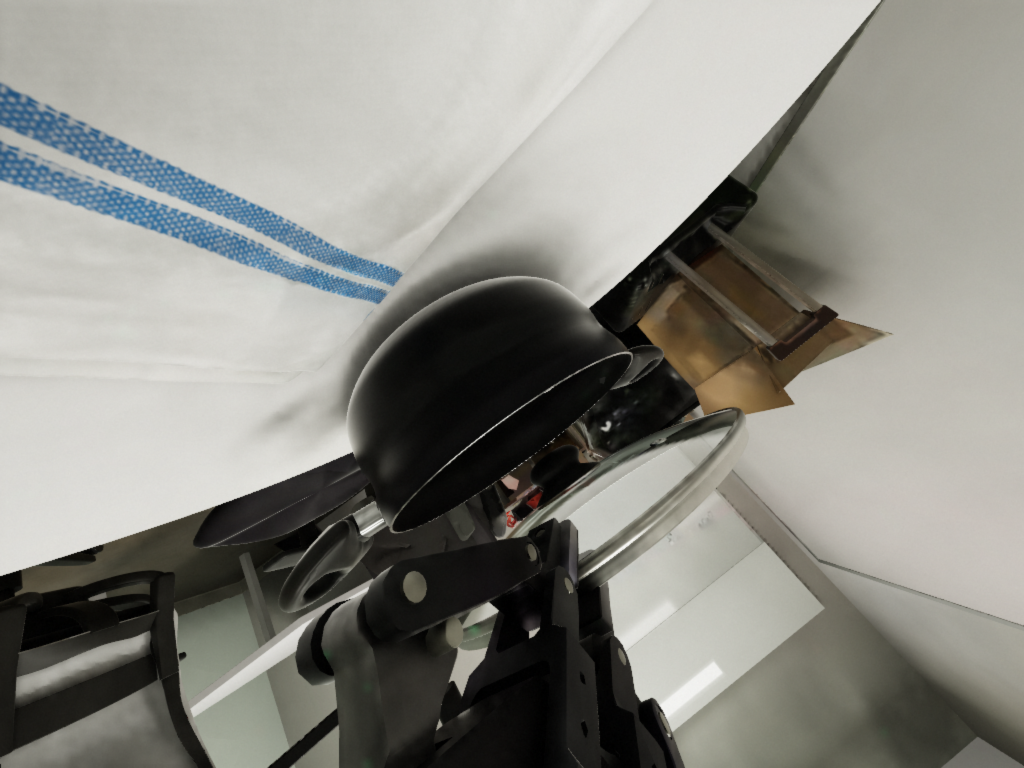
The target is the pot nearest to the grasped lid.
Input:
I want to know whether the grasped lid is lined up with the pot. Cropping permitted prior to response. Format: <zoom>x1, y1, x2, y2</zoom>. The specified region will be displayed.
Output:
<zoom>220, 120, 810, 710</zoom>
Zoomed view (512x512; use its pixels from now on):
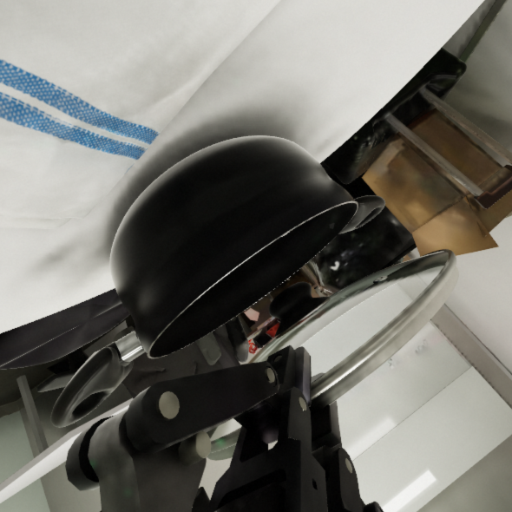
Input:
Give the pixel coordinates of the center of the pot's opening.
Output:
x=262, y=282
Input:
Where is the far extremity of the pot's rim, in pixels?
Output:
x=270, y=291
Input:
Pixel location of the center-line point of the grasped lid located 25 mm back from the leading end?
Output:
x=300, y=313
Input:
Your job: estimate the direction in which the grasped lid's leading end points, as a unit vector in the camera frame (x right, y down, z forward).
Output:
[-0.56, -0.77, 0.31]
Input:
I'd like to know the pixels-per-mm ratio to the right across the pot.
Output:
1.0
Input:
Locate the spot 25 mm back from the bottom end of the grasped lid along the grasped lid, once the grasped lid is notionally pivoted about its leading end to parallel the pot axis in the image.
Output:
x=300, y=313
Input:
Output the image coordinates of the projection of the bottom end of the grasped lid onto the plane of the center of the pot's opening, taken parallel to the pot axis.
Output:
x=270, y=272
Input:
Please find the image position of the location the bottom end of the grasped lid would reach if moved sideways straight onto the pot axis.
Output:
x=274, y=300
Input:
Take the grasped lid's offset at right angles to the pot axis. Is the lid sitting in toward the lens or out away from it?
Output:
in
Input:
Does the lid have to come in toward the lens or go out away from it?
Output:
out
